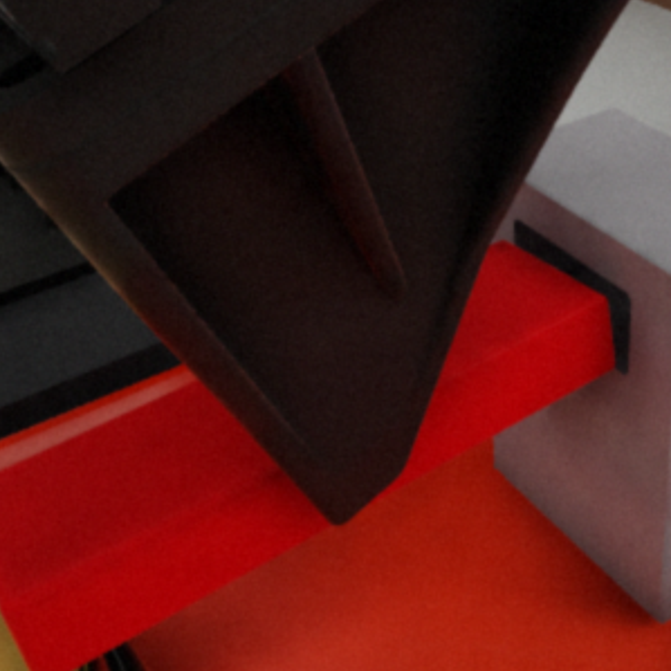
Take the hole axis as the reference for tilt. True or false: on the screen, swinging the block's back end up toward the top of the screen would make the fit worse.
False

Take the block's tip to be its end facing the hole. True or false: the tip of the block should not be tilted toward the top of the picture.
True

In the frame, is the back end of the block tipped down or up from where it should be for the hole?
down

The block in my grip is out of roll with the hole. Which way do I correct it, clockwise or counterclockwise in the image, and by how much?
Clockwise, by 6°.

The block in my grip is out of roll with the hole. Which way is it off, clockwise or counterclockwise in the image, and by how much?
Counterclockwise, by 6°.

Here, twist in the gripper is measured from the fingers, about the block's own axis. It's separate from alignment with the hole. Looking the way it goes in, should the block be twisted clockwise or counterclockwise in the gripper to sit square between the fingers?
It should be twisted clockwise in the gripper.

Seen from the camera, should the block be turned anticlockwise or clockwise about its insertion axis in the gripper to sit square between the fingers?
Clockwise

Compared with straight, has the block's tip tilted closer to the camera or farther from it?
Closer to the camera.

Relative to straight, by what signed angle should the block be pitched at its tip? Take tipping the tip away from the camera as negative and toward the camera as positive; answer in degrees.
-3°

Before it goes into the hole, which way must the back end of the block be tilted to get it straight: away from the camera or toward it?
The back end must be tilted 3° toward the camera.
